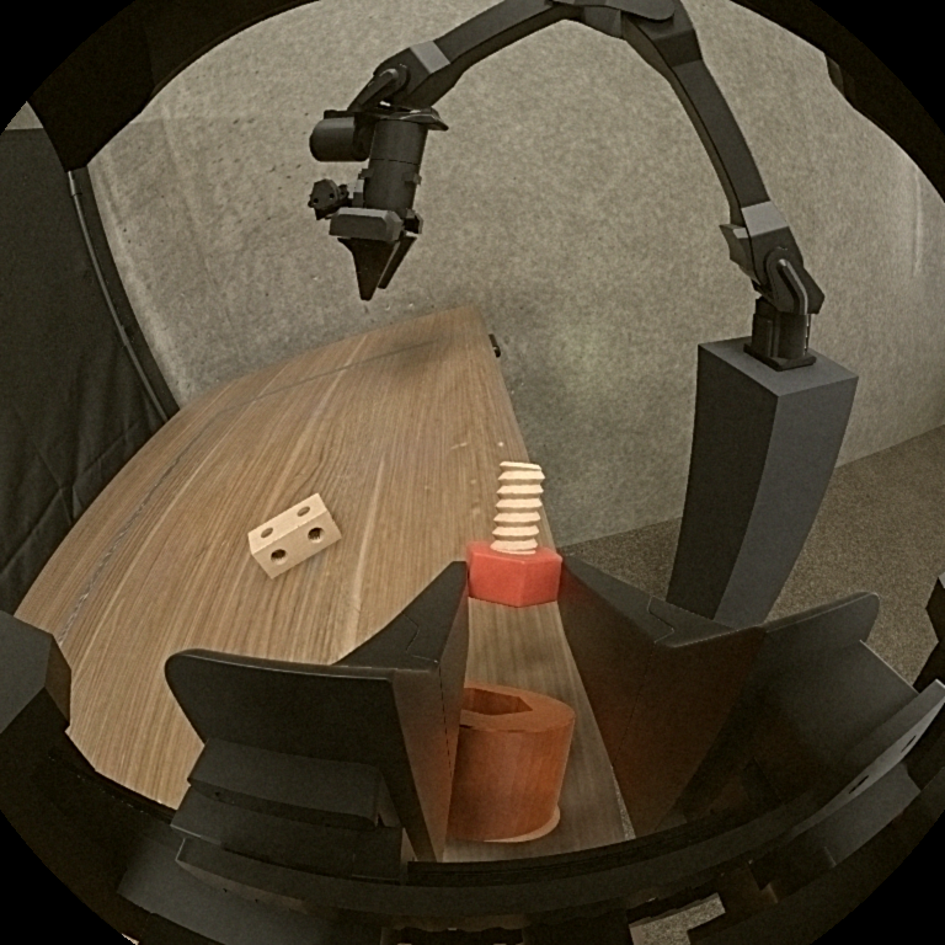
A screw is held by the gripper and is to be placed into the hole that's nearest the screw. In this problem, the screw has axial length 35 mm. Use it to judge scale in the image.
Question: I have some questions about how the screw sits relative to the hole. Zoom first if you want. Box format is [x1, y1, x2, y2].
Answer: [200, 310, 700, 810]
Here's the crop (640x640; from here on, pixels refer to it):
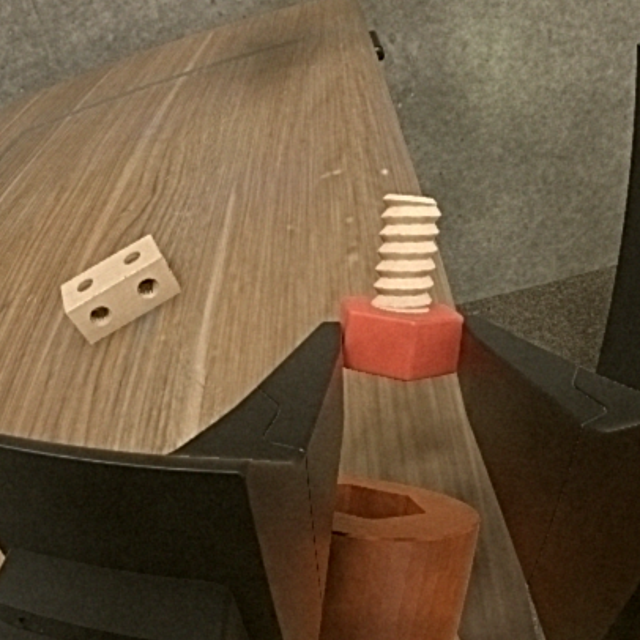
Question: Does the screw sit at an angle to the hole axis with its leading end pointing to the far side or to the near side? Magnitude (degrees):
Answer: 18 degrees to the far side
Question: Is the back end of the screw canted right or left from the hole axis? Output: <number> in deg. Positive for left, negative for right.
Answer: +1
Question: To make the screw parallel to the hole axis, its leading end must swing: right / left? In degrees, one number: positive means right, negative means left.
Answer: -1
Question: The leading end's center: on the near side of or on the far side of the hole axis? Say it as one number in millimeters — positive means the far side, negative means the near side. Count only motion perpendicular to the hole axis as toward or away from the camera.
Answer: -11
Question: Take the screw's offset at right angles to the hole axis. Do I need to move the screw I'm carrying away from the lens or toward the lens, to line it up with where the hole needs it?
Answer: I need to move it away from the lens.
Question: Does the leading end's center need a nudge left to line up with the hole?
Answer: Yes
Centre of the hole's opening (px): (358, 499)
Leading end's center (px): (394, 362)
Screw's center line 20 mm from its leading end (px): (405, 269)
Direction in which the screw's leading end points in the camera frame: [-0.10, 0.99, -0.01]
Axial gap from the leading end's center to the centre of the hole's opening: 34 mm
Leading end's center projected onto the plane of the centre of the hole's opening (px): (370, 513)
